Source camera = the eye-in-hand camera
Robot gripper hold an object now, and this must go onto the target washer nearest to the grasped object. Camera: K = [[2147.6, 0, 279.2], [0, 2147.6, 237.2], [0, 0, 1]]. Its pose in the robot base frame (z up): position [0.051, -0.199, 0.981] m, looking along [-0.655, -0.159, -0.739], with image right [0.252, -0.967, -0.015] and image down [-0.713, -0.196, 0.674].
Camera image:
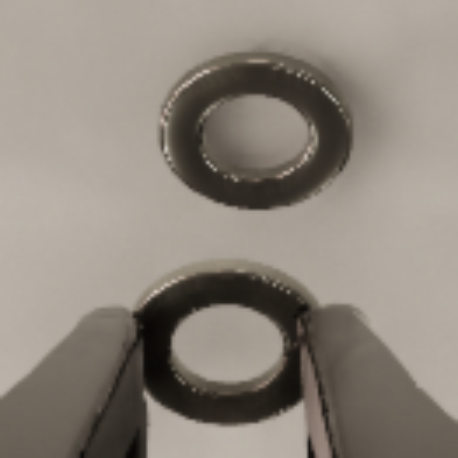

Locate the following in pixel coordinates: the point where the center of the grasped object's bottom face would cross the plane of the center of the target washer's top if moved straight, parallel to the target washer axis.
[234, 202]
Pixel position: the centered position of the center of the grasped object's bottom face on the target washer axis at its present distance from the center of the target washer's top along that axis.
[250, 275]
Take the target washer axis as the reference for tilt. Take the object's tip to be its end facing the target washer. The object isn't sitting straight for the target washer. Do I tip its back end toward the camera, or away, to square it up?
Away
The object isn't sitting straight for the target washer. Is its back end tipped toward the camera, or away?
Toward
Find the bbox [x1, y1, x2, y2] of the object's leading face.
[126, 257, 329, 414]
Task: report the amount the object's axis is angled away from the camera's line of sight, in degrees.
39.4°
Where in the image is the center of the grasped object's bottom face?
[228, 338]
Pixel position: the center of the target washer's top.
[255, 139]
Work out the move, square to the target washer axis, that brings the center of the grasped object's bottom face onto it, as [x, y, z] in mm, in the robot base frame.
[8.7, -0.1, 0.0]
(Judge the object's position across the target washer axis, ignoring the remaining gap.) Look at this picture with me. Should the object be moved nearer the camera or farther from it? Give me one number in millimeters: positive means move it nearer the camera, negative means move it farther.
+8 mm
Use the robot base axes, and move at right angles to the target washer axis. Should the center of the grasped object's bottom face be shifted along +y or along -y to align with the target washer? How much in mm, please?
0 mm
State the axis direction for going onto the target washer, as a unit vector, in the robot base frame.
[0.00, 0.00, -1.00]
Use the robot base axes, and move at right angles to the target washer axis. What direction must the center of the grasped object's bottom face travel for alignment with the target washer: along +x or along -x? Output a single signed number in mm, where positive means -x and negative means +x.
-9
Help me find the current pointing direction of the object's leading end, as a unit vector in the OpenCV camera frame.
[0.00, -0.60, 0.80]
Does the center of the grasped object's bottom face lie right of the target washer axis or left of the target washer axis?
left
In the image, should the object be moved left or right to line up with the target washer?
Right
